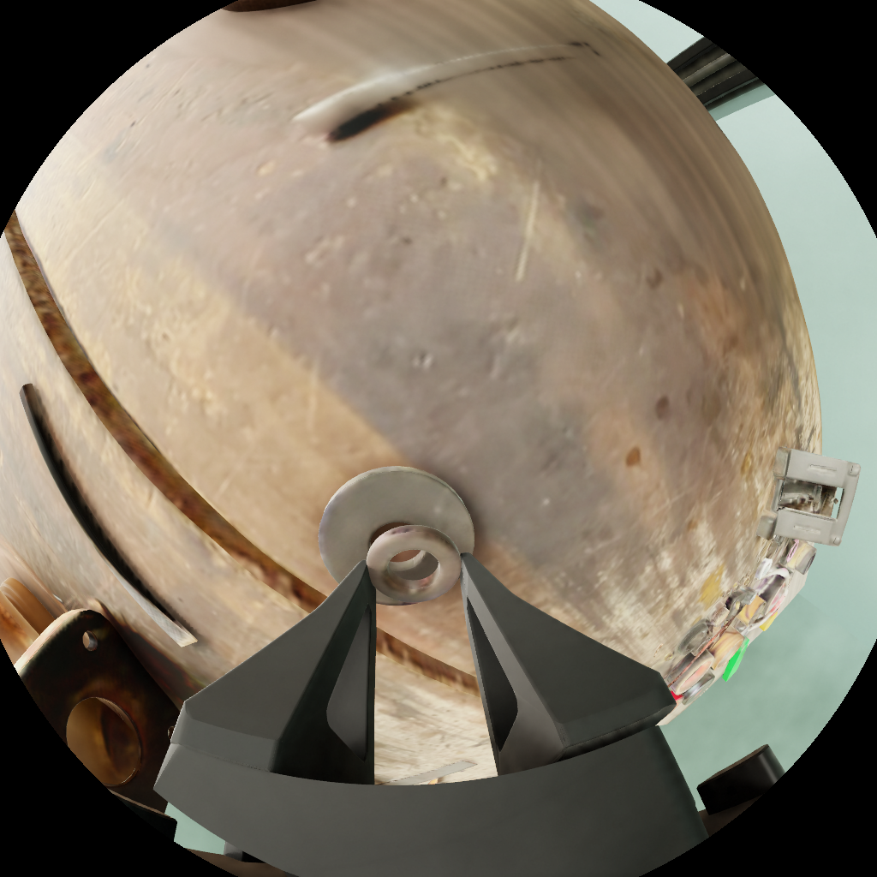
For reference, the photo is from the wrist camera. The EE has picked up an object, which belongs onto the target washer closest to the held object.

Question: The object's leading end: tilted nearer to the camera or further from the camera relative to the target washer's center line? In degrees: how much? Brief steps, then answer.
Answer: If it were straight, the object would be seen about 36° from end-on
It's seen about 43° from end-on
Its rear end leans 43 - 36 = 7° further from the camera, so its leading end points nearer to the camera
Answer: Nearer, 7°

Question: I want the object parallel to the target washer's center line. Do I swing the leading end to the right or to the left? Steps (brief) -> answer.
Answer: Leading end at (413, 561)
10 mm back along its center line: (414, 584)
If it were straight, that would be at (416, 581)
The difference has a component of 2.2 px to the left
At about 3.37 px/mm, that's 2.2 / 3.37 = 0.7 mm
Its rear end leans asin(0.7 / 10) = 4° that way, so its leading end points to the right
Answer: Left

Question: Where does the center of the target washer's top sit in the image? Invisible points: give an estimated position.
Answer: (397, 547)

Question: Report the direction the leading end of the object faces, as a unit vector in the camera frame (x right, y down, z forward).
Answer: [-0.09, -0.36, 0.93]

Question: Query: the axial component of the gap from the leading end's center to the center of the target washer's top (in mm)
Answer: 7.6 mm

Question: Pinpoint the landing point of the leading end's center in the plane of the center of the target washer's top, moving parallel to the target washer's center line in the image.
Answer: (411, 549)
